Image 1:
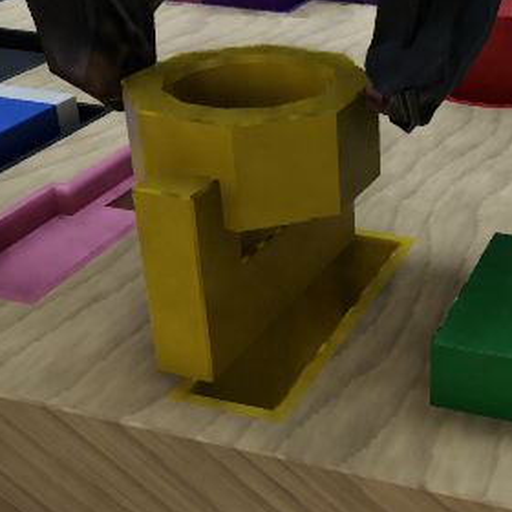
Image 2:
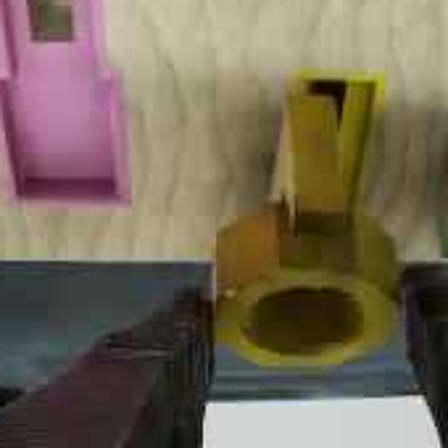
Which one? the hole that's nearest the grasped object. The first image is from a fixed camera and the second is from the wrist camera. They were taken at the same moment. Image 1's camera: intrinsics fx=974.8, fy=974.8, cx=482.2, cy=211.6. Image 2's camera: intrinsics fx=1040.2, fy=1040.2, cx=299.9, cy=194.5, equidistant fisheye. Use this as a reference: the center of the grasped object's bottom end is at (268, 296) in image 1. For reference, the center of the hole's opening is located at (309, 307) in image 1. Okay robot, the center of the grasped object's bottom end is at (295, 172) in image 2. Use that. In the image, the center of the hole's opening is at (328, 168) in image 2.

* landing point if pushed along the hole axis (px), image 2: (295, 169)
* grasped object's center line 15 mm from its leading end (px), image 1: (259, 186)
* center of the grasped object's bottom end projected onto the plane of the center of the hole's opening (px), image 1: (268, 301)
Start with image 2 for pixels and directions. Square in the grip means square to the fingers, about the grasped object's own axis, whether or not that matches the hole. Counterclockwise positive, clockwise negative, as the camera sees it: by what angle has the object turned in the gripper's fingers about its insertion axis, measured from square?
-8.7°
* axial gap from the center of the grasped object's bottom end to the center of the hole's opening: 0.7 mm
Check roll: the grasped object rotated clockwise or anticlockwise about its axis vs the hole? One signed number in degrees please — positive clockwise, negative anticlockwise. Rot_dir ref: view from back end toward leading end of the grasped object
2.8
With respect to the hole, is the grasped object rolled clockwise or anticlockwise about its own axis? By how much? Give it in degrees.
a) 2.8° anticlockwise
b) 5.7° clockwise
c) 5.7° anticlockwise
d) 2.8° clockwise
d
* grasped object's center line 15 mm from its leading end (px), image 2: (300, 249)
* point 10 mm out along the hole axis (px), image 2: (333, 218)
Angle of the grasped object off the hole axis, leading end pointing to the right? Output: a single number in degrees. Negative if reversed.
0.3
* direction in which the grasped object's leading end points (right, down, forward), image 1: [-0.03, 0.90, 0.44]
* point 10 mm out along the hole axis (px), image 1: (305, 234)
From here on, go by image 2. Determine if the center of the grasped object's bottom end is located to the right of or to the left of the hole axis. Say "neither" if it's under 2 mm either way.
left
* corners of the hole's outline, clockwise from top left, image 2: (309, 81), (374, 83), (344, 240), (289, 240)
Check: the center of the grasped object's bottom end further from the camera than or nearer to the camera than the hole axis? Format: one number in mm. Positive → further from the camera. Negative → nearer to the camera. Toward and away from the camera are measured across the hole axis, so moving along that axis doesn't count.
-0.4
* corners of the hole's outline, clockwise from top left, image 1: (336, 232), (400, 242), (273, 408), (191, 390)
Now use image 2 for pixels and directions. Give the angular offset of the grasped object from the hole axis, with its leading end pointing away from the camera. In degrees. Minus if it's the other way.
0.0
